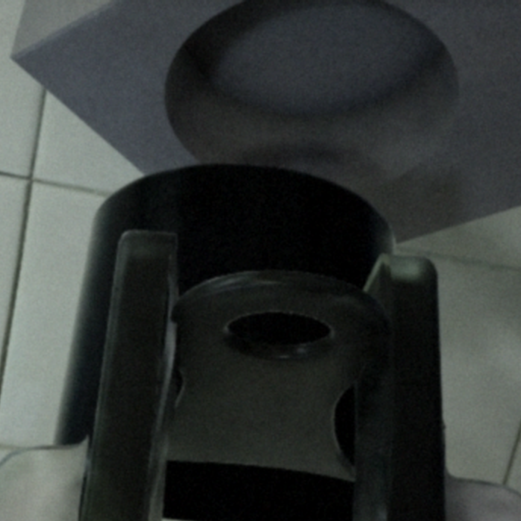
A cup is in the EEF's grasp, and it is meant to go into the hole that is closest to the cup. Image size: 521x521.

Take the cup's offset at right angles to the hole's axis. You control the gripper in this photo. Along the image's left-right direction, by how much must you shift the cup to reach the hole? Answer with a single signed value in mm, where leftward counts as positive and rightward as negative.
-15.0 mm
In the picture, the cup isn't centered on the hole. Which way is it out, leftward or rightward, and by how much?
Leftward, 15.0 mm
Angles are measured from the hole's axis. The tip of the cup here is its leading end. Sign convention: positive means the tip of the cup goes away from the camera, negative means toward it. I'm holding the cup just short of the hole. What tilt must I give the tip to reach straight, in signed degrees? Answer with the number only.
9
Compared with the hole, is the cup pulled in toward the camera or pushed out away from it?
Pushed out
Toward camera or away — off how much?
3.6 mm away from the camera.
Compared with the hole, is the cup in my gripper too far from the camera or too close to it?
It's too far from the camera.
